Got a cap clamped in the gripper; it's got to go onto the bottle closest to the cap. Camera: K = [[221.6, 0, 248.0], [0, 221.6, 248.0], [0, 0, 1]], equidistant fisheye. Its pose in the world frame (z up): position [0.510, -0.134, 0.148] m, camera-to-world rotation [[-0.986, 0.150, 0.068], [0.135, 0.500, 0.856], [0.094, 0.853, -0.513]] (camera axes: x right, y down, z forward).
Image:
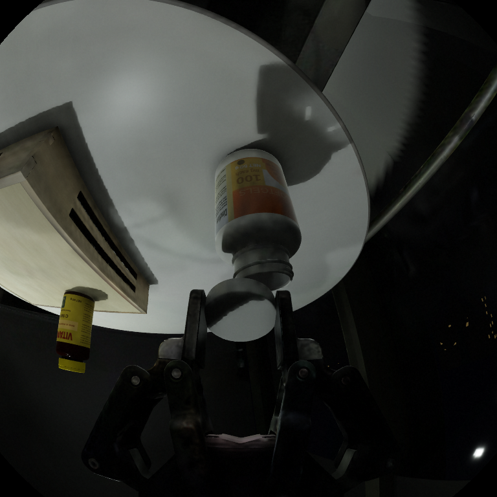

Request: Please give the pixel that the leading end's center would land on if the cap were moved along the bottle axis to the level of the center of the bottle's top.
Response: (238, 285)
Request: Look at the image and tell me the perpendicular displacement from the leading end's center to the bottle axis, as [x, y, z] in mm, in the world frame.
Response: [-15.1, 2.6, 0.0]
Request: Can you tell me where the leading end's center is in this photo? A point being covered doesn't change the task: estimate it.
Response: (240, 305)
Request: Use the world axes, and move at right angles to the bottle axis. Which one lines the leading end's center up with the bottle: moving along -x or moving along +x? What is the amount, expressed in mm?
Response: -x, 15.1 mm
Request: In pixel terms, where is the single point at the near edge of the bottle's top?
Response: (264, 271)
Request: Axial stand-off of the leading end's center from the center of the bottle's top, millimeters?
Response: 12.6 mm
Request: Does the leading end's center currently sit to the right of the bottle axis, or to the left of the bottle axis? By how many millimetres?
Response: left, 15.3 mm
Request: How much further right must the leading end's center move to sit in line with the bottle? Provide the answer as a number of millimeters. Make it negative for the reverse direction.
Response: 15.3
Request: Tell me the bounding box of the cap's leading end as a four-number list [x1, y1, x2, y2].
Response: [205, 277, 275, 328]
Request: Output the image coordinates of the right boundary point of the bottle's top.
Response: (292, 280)
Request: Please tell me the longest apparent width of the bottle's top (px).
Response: 58 px
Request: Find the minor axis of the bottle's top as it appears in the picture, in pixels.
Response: 21 px
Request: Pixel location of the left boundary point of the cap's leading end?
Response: (206, 308)
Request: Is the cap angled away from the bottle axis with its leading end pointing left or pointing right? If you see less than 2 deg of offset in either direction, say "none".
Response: none
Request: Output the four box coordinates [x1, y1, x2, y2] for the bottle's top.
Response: [235, 271, 292, 293]
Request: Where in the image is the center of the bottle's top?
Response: (264, 283)
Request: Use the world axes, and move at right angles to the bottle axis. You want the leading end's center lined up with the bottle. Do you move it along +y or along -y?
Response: +y
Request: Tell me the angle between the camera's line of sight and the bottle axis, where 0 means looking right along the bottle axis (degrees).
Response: 69 deg
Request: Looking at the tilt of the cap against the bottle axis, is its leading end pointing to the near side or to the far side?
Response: far side
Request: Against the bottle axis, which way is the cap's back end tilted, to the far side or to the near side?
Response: near side
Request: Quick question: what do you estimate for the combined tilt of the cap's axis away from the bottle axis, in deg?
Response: 31 deg
